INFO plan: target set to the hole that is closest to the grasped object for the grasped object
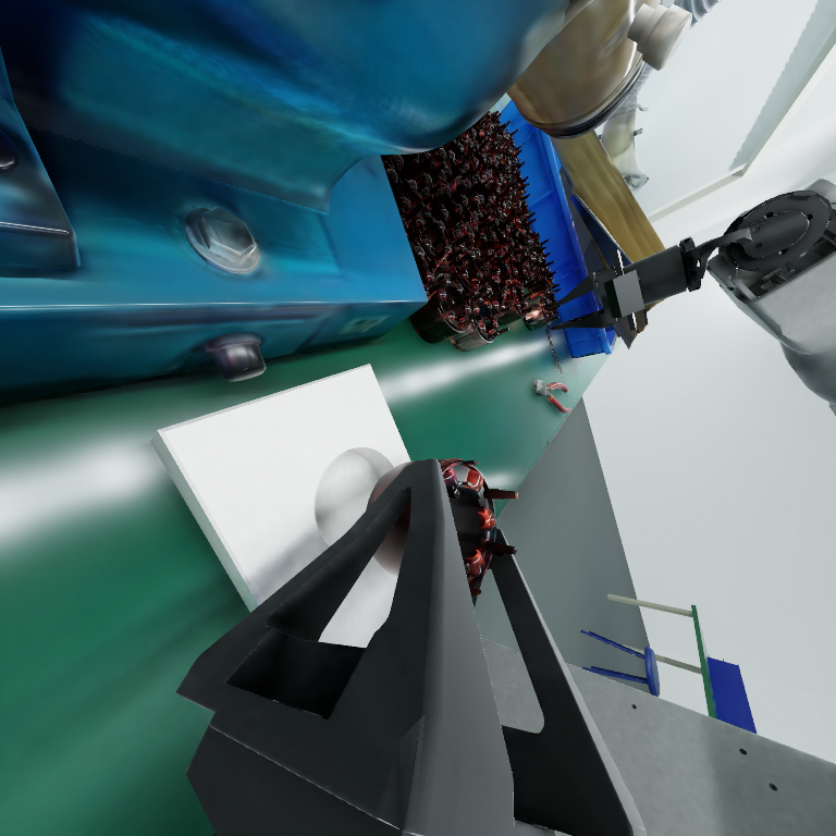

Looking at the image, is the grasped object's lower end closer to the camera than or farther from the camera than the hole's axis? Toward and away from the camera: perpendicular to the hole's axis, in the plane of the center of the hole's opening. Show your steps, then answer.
Leading end at (406, 515), hole at (363, 499)
Gap along the axis ≈ 18.1 mm
Pushed straight in, it lands at (381, 513)
Its miss has a component of 18.7 px farther from the camera
Scale that way ≈ 1.62 px/mm
Offset = 18.7 / 1.62 = 11.5 mm
Final answer: farther
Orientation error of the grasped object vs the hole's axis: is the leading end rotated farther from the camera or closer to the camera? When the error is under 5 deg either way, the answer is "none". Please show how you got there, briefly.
If it were straight, the grasped object would be seen about 45° from end-on
It's seen about 44° from end-on
Its back end leans 45 - 44 = 1° closer to the camera, so its leading end points farther from the camera
Final answer: none
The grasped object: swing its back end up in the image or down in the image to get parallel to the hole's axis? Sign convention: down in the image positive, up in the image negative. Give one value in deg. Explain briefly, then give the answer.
Leading end at (406, 515)
30 mm back along its center line: (459, 521)
If it were straight, that would be at (460, 520)
The difference has a component of 1.5 px down in the image
At about 2.75 px/mm, that's 1.5 / 2.75 = 0.5 mm
Its back end leans asin(0.5 / 30) = 1° that way, so its leading end points up in the image
Final answer: -1
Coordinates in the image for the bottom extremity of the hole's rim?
(357, 556)
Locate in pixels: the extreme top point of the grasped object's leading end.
(410, 465)
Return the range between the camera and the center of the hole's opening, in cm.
14.1 cm
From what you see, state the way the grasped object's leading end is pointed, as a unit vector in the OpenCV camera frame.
[-0.72, 0.16, 0.67]
